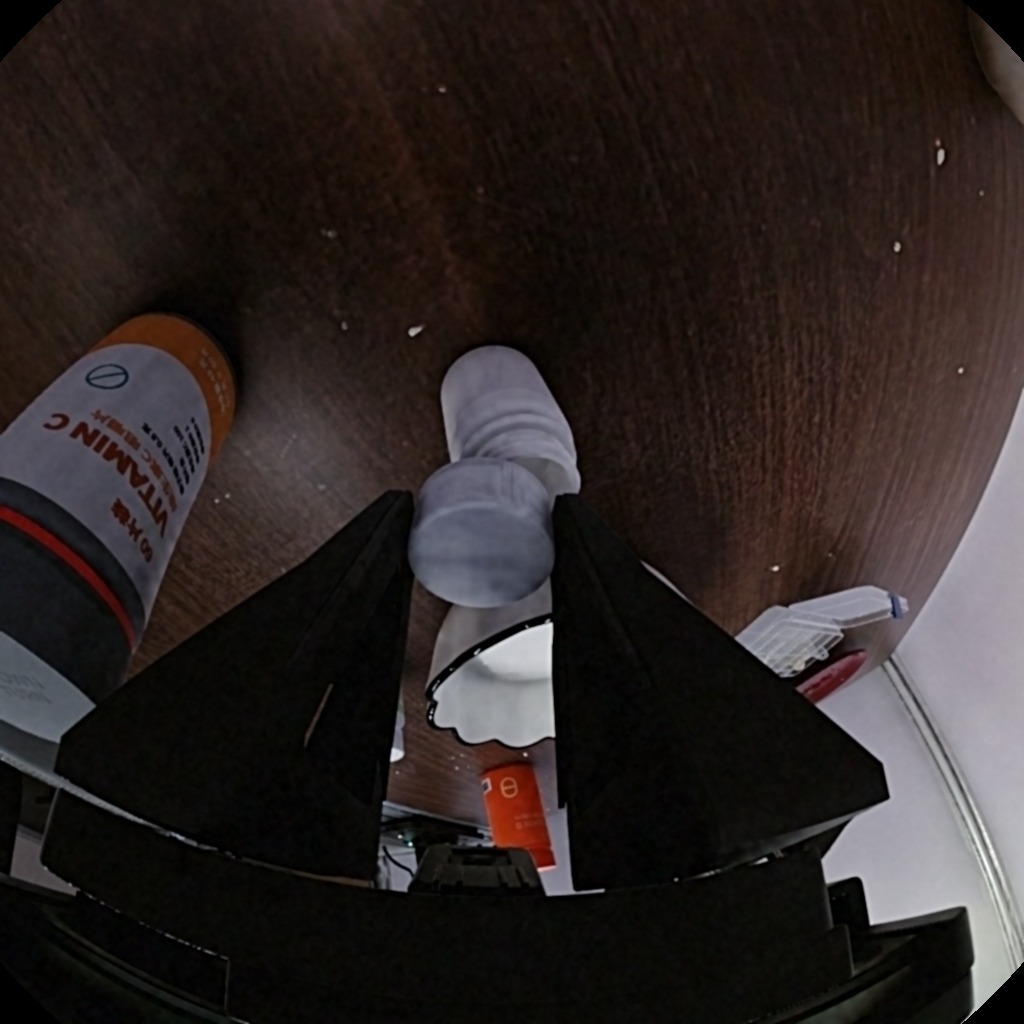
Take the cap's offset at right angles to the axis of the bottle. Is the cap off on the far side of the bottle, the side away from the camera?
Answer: No

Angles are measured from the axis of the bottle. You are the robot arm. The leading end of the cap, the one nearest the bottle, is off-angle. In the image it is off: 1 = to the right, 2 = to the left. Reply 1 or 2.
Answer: 1

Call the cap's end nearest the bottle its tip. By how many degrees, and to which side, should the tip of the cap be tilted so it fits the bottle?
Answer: 9° to the left

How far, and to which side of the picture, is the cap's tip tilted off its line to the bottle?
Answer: 9° to the right

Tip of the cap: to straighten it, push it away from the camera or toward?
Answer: Toward

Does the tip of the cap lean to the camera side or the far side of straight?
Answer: It leans to the far side, by 6°.

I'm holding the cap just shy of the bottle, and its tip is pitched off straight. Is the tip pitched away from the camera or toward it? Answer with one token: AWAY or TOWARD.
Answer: AWAY

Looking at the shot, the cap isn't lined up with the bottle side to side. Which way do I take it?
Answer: Right

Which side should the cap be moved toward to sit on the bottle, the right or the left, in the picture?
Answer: right

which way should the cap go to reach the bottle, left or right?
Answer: right
